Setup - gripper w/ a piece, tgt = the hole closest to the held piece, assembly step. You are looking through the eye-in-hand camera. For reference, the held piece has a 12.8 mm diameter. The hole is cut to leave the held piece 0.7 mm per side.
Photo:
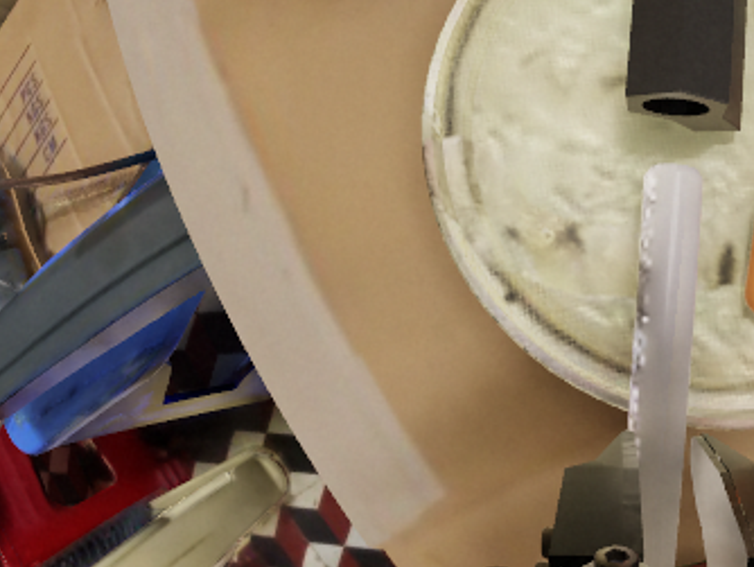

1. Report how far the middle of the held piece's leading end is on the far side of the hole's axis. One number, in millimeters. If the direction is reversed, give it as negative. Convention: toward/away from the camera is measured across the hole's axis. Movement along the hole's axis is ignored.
6
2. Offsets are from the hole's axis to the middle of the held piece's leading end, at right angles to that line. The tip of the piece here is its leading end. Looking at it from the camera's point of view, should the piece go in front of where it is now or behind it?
front
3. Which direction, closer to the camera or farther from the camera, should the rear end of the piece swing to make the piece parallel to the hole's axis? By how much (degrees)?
Farther, 4.3 degrees
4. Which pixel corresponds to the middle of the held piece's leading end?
[674, 169]
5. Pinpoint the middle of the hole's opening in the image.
[675, 107]
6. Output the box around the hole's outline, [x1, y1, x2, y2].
[641, 98, 710, 116]
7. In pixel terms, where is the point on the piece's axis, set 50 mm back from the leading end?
[659, 395]
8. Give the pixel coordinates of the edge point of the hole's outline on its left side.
[641, 105]
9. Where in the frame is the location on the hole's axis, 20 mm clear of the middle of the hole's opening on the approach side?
[669, 198]
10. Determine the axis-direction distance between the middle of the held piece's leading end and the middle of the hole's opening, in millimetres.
13 mm
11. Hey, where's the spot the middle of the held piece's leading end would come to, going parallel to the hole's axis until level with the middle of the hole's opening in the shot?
[678, 114]
